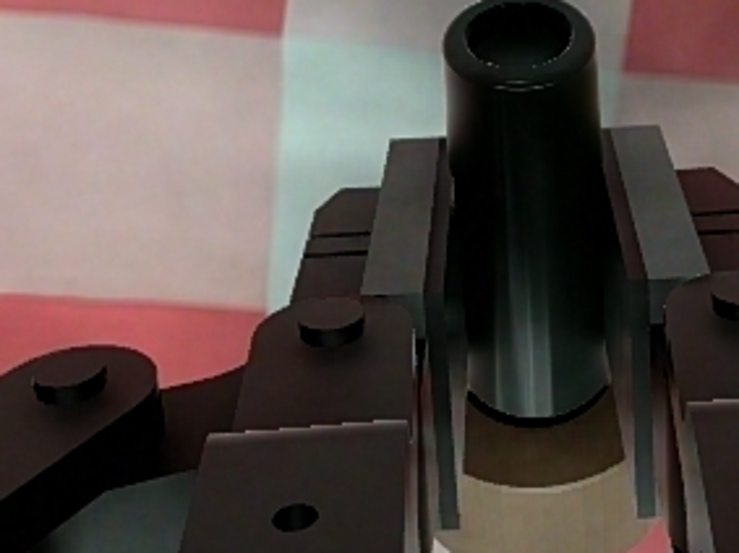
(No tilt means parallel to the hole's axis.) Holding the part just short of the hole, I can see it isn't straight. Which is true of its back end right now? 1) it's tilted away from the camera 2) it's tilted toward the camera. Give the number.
1

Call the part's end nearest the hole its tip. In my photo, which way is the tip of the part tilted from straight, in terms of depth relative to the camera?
Toward the camera

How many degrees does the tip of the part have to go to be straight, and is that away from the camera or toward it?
4°, away from the camera

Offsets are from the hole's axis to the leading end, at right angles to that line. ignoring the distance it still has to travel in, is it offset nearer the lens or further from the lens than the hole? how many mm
nearer the lens, 5 mm

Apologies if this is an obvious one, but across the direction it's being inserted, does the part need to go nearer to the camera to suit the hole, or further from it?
further
